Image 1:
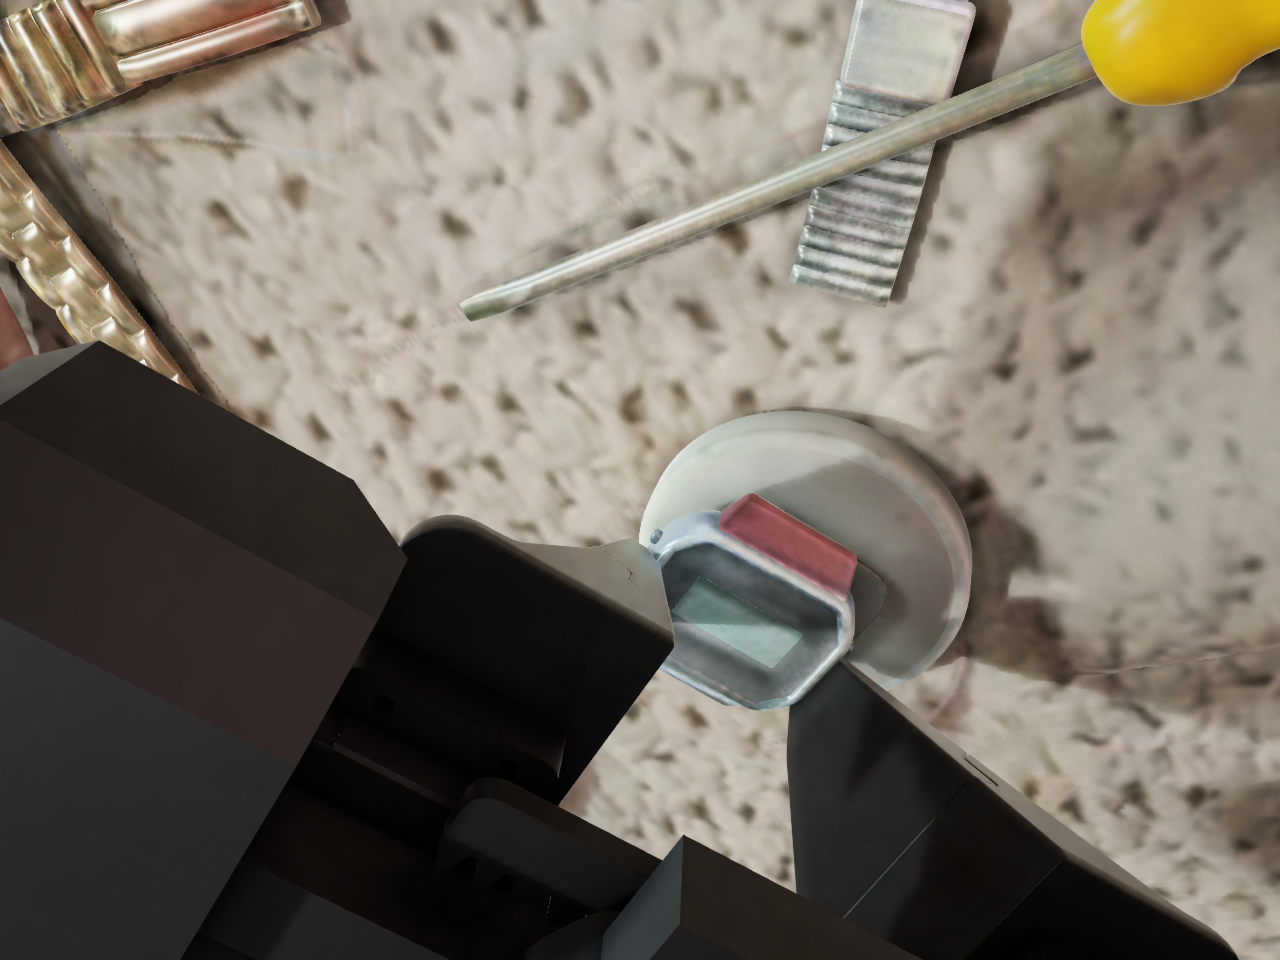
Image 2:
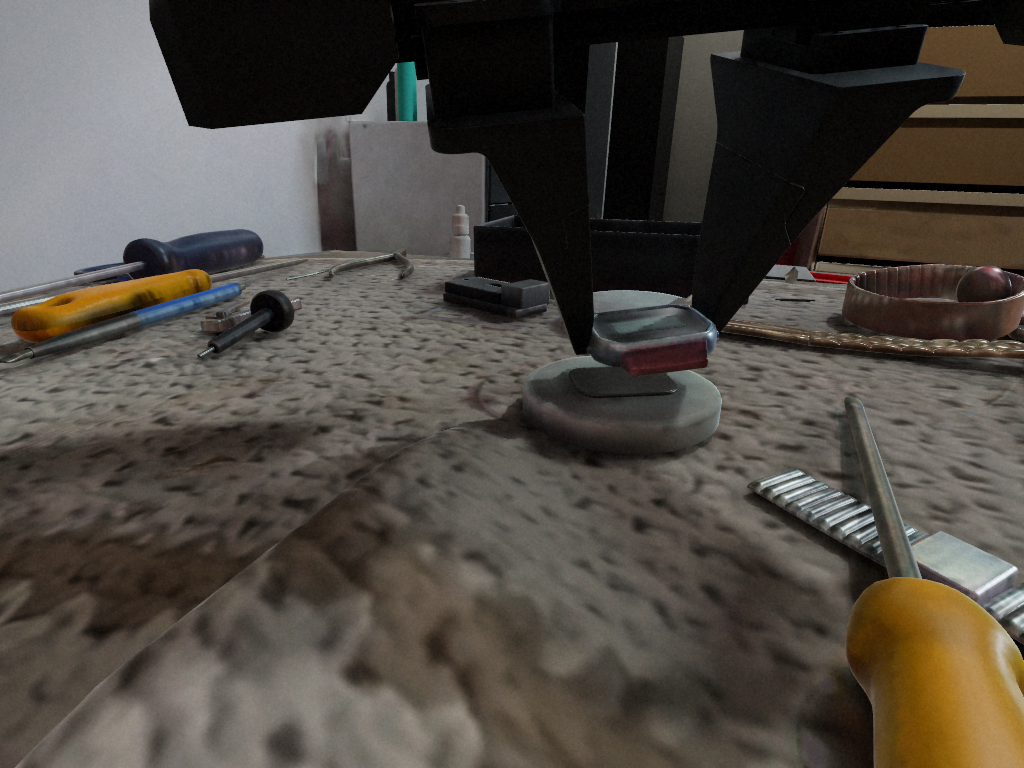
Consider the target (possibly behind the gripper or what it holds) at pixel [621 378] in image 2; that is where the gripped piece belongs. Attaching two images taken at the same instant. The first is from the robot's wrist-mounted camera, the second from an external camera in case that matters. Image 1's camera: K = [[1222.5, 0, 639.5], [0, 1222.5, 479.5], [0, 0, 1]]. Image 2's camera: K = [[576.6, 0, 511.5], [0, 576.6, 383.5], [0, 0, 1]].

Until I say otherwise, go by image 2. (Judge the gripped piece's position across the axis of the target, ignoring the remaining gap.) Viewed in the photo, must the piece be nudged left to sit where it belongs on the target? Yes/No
Yes

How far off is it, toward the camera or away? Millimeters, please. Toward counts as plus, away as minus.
-4 mm

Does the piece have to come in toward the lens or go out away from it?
in

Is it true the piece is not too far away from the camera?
No

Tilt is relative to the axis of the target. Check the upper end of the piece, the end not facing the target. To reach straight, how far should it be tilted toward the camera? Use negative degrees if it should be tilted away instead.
-6°

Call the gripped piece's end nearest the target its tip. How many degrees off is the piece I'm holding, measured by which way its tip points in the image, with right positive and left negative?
4°
